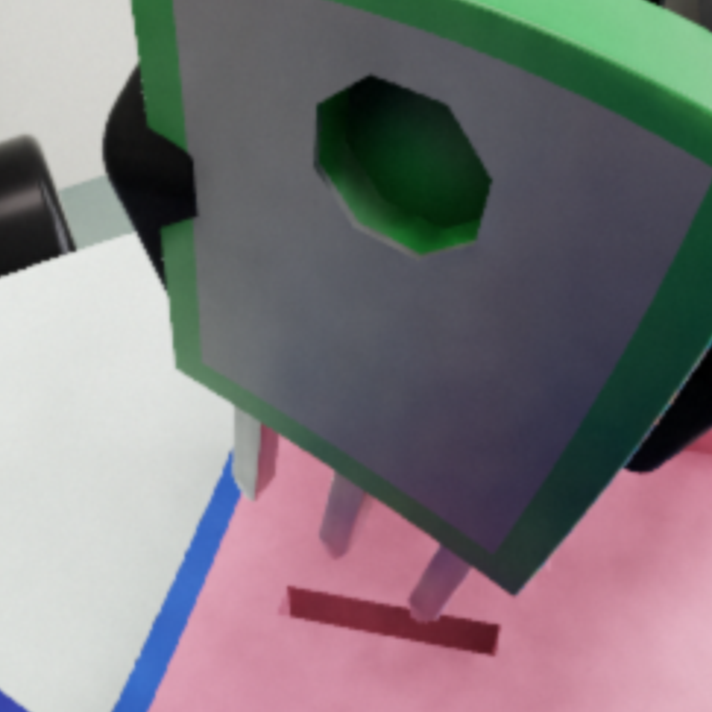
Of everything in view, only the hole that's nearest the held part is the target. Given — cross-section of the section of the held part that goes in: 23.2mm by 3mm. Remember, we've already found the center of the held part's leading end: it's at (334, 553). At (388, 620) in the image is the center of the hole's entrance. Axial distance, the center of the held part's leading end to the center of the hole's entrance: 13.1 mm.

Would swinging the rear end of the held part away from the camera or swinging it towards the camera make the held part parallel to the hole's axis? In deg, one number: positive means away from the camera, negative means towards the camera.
+12
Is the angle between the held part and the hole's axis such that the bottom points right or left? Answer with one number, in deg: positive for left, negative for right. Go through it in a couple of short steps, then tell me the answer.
Bottom at (334, 553)
30 mm back along its center line: (394, 340)
If it were straight, that would be at (311, 276)
The difference has a component of 78.6 px right
At about 15.33 px/mm, that's 78.6 / 15.33 = 5.1 mm
Its rear end leans asin(5.1 / 30) = 10° that way, so its bottom points left
So: +10
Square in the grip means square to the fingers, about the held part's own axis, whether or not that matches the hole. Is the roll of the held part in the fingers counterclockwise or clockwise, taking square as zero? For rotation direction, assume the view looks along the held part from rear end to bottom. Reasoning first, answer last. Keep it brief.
Across its bottom, its midline runs from (245, 491) to (425, 620)
Square in the fingers, that would run from (231, 511) to (437, 597)
So it's rolled about 15° clockwise
So: Clockwise
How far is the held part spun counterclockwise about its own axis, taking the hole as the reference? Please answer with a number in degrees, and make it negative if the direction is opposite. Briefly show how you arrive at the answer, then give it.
Across its bottom, its midline runs from (245, 491) to (425, 620)
Matched to the hole, that would run from (226, 522) to (440, 585)
So it's rolled about 21° clockwise
So: -21
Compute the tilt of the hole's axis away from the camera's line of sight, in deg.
33°
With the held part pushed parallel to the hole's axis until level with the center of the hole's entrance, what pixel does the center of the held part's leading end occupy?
(336, 628)
